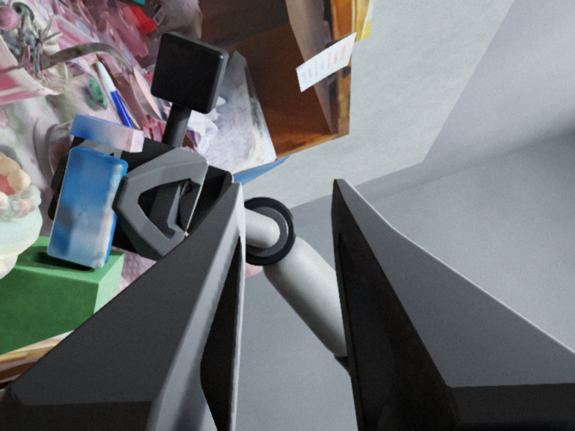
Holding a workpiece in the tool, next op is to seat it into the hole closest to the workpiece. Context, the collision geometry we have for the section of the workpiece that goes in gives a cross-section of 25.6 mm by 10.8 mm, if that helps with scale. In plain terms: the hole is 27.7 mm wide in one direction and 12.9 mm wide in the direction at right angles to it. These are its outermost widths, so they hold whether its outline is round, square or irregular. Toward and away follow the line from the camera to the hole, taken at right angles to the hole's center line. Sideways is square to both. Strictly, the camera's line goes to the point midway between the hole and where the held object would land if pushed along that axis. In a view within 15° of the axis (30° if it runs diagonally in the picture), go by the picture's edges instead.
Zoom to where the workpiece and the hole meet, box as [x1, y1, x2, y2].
[0, 50, 280, 330]
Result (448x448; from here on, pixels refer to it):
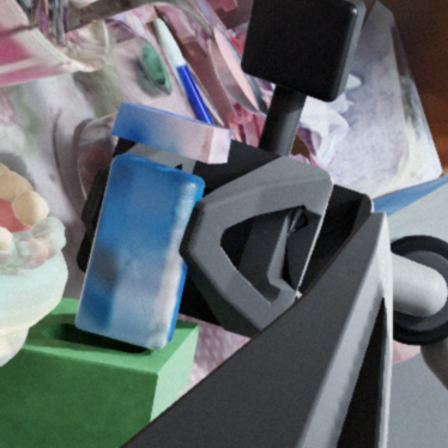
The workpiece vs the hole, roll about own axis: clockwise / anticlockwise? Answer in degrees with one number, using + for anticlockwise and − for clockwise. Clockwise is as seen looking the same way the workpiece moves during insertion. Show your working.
Across its leading end, its midline runs from (80, 326) to (165, 349)
Matched to the hole, that would run from (77, 328) to (167, 347)
So it's rolled about 8° clockwise
So: -8
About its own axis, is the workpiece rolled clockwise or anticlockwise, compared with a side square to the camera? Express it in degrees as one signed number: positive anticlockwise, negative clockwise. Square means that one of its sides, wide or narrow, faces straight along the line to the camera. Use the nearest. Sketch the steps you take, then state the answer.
Across its leading end, its midline runs from (80, 326) to (165, 349)
Square to the camera, that would run from (74, 332) to (169, 343)
So it's rolled about 23° clockwise
So: -23
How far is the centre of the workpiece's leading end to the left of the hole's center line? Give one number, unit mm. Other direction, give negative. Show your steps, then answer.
Leading end at (122, 337), hole at (98, 338)
Gap along the axis ≈ 2.0 mm
Pushed straight in, it lands at (121, 344)
Its miss has a component of 24.1 px to the right
Scale that way ≈ 3.9 px/mm
Offset = 24.1 / 3.9 = 6.2 mm
So: -6.2
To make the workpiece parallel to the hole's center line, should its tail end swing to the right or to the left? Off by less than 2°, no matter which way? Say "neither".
neither
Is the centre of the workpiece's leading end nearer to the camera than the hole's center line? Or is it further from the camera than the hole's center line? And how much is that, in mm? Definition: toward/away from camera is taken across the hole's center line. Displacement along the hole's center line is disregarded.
Nearer, 3.2 mm
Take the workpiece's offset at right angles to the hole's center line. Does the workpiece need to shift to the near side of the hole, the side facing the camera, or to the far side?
far
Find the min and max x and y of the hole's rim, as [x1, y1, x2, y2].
[43, 323, 151, 353]
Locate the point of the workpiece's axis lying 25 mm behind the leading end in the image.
(138, 254)
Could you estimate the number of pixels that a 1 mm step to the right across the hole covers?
3.9
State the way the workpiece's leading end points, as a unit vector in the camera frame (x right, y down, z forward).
[-0.27, 0.94, 0.19]
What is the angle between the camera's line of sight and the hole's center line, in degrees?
69°
